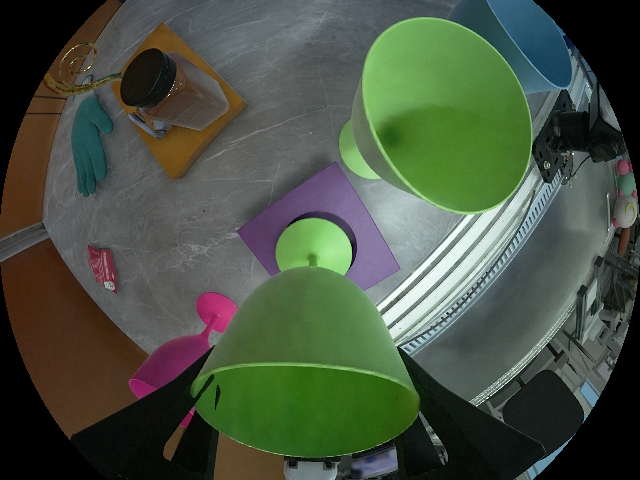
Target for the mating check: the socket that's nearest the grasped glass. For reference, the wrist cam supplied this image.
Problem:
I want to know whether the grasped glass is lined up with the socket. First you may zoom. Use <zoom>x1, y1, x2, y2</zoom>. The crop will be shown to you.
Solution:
<zoom>170, 150, 500, 480</zoom>
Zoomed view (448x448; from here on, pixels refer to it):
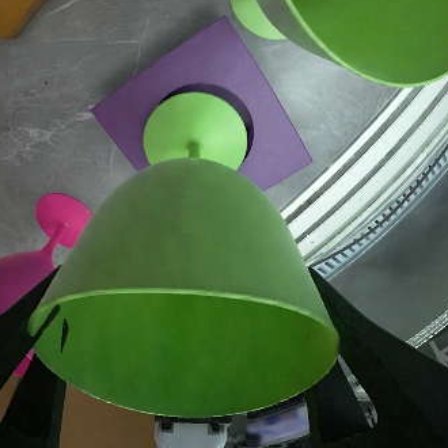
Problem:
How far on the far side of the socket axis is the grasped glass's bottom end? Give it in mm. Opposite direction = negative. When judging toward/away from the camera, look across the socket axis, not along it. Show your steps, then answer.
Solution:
Leading end at (195, 142), socket at (201, 135)
Gap along the axis ≈ 2.2 mm
Pushed straight in, it lands at (195, 141)
Its miss has a component of 7.0 px further from the camera
Scale that way ≈ 1.29 px/mm
Offset = 7.0 / 1.29 = 5.4 mm
Final answer: 5.4
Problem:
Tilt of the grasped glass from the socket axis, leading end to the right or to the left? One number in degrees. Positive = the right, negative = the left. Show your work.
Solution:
Leading end at (195, 142)
50 mm back along its center line: (192, 176)
If it were straight, that would be at (191, 176)
The difference has a component of 1.3 px to the right
At about 1.77 px/mm, that's 1.3 / 1.77 = 0.7 mm
Its tail end leans asin(0.7 / 50) = 1° that way, so its leading end points to the left
Final answer: -1
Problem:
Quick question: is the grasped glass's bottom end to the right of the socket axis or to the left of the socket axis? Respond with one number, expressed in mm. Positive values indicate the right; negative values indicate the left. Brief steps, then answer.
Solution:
Leading end at (195, 142), socket at (201, 135)
Gap along the axis ≈ 2.2 mm
Pushed straight in, it lands at (195, 141)
Its miss has a component of 5.8 px to the left
Scale that way ≈ 1.38 px/mm
Offset = 5.8 / 1.38 = 4.2 mm
Final answer: -4.2
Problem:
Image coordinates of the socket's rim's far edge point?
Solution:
(197, 181)
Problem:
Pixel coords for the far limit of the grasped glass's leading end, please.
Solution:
(191, 187)
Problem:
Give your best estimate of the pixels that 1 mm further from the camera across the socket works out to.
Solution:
1.3
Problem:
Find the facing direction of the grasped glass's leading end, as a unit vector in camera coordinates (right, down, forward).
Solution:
[0.00, -0.32, 0.95]
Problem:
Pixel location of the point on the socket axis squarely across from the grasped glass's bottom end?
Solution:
(201, 136)
